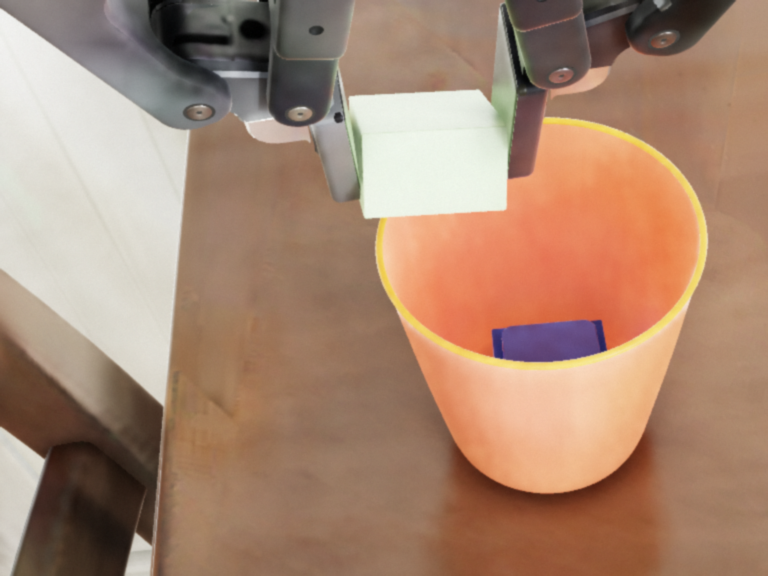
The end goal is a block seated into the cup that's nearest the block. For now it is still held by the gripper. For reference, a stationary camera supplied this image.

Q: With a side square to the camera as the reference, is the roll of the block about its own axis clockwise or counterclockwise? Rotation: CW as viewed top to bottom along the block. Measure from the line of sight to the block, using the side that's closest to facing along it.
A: Counterclockwise

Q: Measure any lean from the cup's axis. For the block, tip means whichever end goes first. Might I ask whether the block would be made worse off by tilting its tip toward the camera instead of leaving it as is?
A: Yes

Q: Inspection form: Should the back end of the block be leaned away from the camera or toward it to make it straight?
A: The back end should be leaned 28° toward the camera.

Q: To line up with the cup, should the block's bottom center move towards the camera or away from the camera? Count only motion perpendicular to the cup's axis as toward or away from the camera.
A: Towards

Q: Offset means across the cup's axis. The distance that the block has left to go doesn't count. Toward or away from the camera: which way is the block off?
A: Away from the camera

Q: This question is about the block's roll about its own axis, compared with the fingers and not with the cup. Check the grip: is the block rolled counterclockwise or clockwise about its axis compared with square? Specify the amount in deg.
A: Counterclockwise, 4°

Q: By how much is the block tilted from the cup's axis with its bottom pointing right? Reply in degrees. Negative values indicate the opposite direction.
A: -7

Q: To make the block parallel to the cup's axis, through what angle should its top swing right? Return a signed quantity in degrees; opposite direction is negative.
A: -7

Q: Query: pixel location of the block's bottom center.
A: [425, 190]

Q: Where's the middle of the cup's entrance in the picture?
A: [537, 231]

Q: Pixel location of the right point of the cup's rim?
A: [697, 213]

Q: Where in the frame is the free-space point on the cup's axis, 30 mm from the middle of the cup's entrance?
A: [532, 141]

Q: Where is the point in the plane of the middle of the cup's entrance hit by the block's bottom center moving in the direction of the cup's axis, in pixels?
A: [431, 225]

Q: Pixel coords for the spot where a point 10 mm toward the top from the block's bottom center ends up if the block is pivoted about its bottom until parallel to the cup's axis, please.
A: [419, 160]
